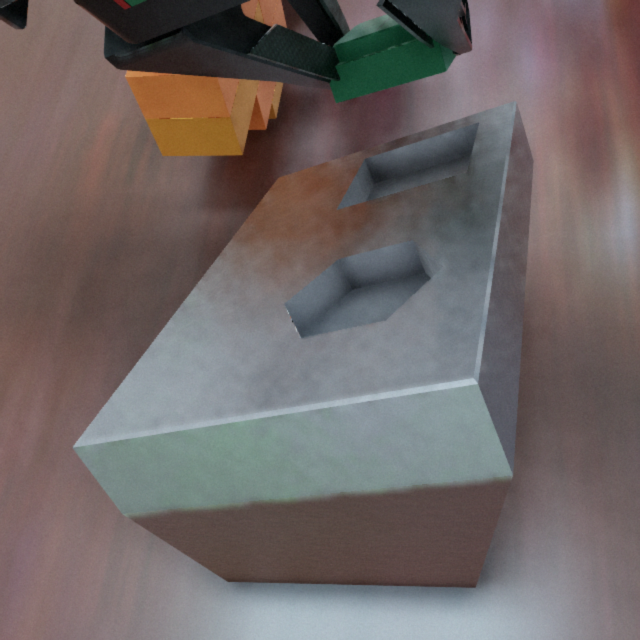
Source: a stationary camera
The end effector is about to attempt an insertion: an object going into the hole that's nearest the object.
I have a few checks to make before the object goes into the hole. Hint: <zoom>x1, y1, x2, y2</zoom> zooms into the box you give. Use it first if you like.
<zoom>300, 0, 570, 270</zoom>
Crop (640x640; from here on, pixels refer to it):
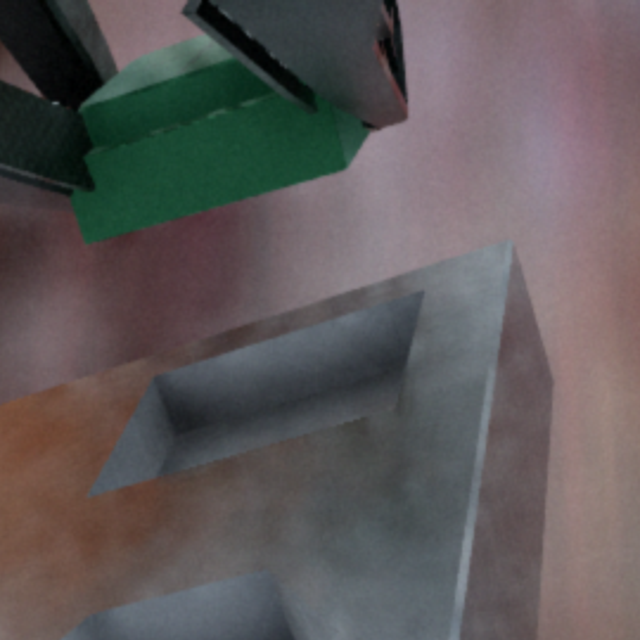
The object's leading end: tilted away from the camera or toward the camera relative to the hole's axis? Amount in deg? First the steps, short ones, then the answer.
Leading end at (243, 168)
10 mm back along its center line: (217, 83)
If it were straight, that would be at (213, 85)
The difference has a component of 0.0 px away from the camera
At about 1.35 px/mm, that's 0.0 / 1.35 = 0.0 mm
Its tail end leans asin(0.0 / 10) = 0° that way
Answer: 0 deg
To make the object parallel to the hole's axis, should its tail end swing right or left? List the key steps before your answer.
Leading end at (243, 168)
10 mm back along its center line: (217, 83)
If it were straight, that would be at (213, 85)
The difference has a component of 4.7 px right
At about 8.94 px/mm, that's 4.7 / 8.94 = 0.5 mm
Its tail end leans asin(0.5 / 10) = 3° that way, so its leading end points left
Answer: Left
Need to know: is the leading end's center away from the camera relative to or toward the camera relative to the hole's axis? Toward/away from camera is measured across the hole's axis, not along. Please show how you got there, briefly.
Leading end at (243, 168), hole at (261, 390)
Gap along the axis ≈ 20.9 mm
Pushed straight in, it lands at (300, 331)
Its miss has a component of 39.7 px away from the camera
Scale that way ≈ 2.51 px/mm
Offset = 39.7 / 2.51 = 15.8 mm
Answer: Away
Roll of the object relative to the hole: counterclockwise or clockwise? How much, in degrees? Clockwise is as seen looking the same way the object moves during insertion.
3 deg clockwise
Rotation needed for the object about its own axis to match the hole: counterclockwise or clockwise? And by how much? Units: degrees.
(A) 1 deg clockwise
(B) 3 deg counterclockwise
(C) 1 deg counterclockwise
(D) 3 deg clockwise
B
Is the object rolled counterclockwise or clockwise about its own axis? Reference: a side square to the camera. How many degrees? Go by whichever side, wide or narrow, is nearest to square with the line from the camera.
17 deg clockwise
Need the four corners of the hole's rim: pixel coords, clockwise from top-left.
(153, 376), (425, 289), (395, 408), (85, 498)
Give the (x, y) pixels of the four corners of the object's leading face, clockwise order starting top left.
(157, 167), (394, 95), (347, 169), (84, 245)
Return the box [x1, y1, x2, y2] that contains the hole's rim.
[85, 289, 425, 498]
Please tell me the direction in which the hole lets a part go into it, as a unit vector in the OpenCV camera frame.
[0.39, 0.81, 0.44]
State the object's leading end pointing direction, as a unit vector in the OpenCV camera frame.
[0.34, 0.82, 0.45]
